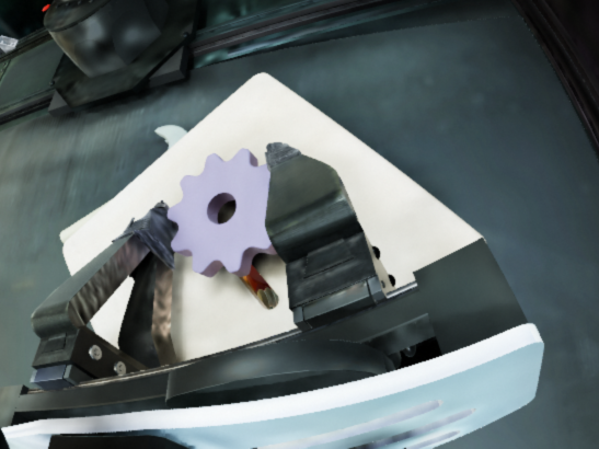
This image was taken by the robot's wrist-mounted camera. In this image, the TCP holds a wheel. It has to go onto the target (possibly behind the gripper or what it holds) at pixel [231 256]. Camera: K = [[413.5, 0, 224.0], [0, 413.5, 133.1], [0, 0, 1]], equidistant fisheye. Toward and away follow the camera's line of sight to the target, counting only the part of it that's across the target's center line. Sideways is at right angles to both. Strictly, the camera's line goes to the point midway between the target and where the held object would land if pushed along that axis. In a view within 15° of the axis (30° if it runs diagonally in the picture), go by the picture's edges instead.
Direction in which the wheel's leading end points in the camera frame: [0.48, 0.48, 0.73]
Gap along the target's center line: 9.9 mm
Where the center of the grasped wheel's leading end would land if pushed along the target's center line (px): (240, 224)
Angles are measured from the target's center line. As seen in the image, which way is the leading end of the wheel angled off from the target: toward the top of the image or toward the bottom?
top
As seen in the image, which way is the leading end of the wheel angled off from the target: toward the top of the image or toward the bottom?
top
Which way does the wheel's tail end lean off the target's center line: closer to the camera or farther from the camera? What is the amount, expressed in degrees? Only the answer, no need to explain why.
Farther, 0.8°
